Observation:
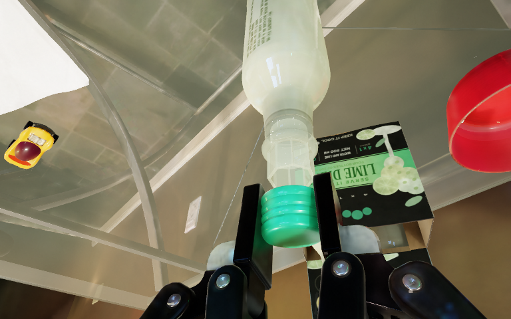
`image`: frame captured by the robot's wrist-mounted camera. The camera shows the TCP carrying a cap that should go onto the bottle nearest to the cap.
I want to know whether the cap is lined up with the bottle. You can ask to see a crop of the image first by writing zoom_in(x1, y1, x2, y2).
zoom_in(230, 160, 360, 290)
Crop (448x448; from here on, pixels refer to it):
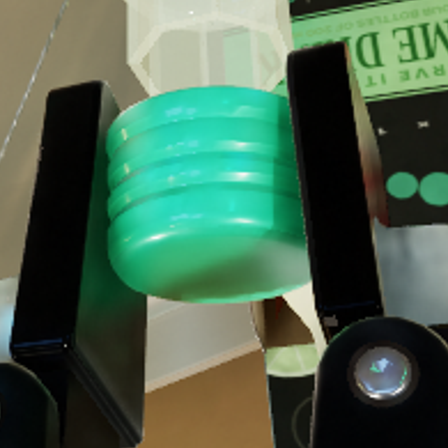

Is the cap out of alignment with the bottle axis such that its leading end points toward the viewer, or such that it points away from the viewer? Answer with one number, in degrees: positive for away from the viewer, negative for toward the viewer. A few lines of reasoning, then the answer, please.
Leading end at (211, 132)
10 mm back along its center line: (216, 209)
If it were straight, that would be at (215, 205)
The difference has a component of 4.9 px away from the viewer
At about 4.27 px/mm, that's 4.9 / 4.27 = 1.1 mm
Its tail end leans asin(1.1 / 10) = 6° that way, so its leading end points toward the viewer
So: -6

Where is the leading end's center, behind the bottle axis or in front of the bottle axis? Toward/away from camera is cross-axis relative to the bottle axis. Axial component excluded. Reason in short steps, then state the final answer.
Leading end at (211, 132), bottle at (211, 63)
Gap along the axis ≈ 7.0 mm
Pushed straight on, it lands at (209, 84)
Its miss has a component of 20.9 px away from the viewer
Scale that way ≈ 4.72 px/mm
Offset = 20.9 / 4.72 = 4.4 mm
So: behind

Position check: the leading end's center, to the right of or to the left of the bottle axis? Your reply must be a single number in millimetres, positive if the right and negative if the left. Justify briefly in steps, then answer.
Leading end at (211, 132), bottle at (211, 63)
Gap along the axis ≈ 7.0 mm
Pushed straight on, it lands at (209, 84)
Its miss has a component of 3.1 px to the left
Scale that way ≈ 8.12 px/mm
Offset = 3.1 / 8.12 = 0.4 mm
So: -0.4

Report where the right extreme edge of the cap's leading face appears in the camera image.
(318, 127)

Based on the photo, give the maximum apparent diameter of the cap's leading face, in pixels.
213 px

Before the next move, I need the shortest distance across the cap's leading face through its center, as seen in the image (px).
94 px

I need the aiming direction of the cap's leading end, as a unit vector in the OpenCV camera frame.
[0.00, -0.84, 0.54]

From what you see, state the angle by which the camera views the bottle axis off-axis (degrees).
54°

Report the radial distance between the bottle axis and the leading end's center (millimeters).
4.5 mm

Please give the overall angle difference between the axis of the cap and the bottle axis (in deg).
7°
